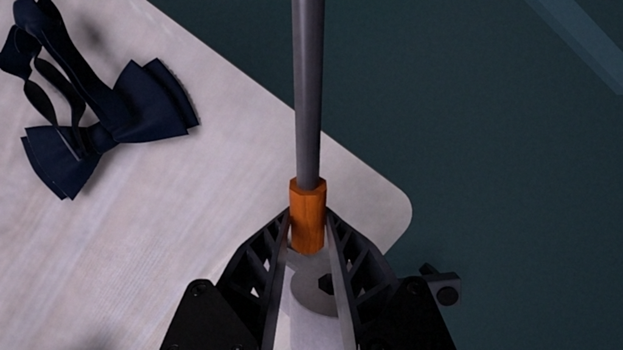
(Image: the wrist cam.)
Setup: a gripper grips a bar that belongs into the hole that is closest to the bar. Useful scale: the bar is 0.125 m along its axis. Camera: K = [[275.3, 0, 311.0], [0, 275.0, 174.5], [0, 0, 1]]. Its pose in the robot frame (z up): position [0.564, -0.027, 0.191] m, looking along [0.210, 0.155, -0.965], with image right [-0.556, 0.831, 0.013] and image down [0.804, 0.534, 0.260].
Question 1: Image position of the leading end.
x=307, y=241

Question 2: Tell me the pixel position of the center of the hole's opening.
x=335, y=283

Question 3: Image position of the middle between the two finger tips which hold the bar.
x=308, y=209

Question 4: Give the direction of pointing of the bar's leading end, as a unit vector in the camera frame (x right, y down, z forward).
[-0.01, 0.82, 0.58]

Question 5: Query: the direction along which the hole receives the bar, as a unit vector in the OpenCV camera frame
[-0.02, 0.97, 0.26]

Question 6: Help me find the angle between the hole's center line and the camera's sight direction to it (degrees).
54°

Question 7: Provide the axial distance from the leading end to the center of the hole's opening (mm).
27.3 mm

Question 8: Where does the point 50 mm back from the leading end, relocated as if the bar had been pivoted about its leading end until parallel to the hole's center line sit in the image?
x=309, y=149

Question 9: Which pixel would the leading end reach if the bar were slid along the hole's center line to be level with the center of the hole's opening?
x=307, y=285

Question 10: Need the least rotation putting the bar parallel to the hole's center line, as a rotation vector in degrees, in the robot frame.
[11, -17, -1]

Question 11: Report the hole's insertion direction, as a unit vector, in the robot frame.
[0.84, 0.54, 0.00]

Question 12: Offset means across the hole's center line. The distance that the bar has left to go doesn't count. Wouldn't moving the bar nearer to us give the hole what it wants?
No

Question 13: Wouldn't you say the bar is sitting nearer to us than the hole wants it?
Yes

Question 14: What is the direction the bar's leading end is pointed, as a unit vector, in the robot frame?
[0.78, 0.52, -0.35]

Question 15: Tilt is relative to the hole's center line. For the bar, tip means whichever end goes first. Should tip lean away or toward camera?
toward

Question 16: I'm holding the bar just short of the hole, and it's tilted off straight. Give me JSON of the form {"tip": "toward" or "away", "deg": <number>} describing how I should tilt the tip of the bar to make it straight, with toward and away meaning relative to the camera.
{"tip": "toward", "deg": 20}

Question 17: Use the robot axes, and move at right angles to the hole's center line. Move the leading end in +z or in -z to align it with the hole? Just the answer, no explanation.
-z

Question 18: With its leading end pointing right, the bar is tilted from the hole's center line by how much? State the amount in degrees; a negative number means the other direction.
-1

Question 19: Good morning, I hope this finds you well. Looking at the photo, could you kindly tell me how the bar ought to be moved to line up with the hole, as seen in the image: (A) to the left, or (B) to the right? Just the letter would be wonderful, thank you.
B

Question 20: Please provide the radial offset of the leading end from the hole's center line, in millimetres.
16.1 mm
